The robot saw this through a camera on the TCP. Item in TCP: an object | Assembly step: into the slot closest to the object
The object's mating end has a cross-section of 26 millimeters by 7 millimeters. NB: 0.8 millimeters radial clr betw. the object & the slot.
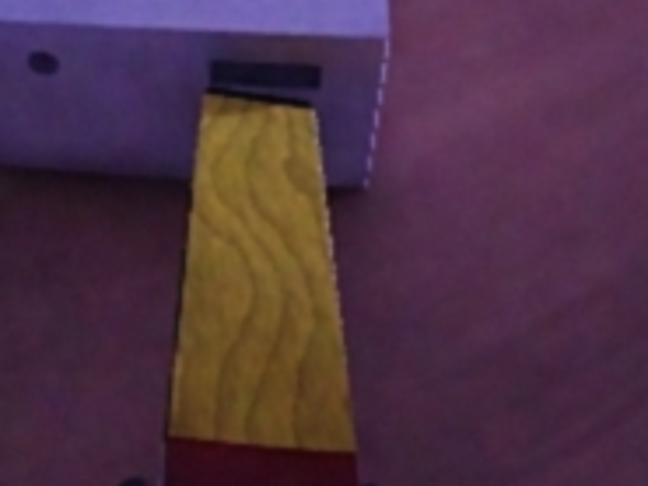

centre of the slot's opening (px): (264, 75)
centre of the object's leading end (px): (258, 95)
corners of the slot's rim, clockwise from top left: (206, 60), (322, 65), (320, 89), (208, 84)
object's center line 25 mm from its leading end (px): (257, 159)
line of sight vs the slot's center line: 47°
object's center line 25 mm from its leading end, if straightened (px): (251, 181)
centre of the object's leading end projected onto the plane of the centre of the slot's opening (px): (260, 74)
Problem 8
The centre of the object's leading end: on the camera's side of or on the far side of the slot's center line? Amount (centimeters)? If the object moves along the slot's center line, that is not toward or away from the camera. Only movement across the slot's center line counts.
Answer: 0.02 cm to the camera's side
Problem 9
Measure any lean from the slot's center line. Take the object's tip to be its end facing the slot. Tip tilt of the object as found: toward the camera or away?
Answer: As found, the tip is tilted 16° away from the camera.
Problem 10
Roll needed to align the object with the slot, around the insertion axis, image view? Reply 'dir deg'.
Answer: ccw 10
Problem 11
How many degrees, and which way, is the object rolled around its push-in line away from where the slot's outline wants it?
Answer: 10° clockwise.
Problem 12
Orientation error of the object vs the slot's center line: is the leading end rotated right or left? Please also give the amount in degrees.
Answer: 2° left
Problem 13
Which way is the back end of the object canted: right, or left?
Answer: It's canted right.
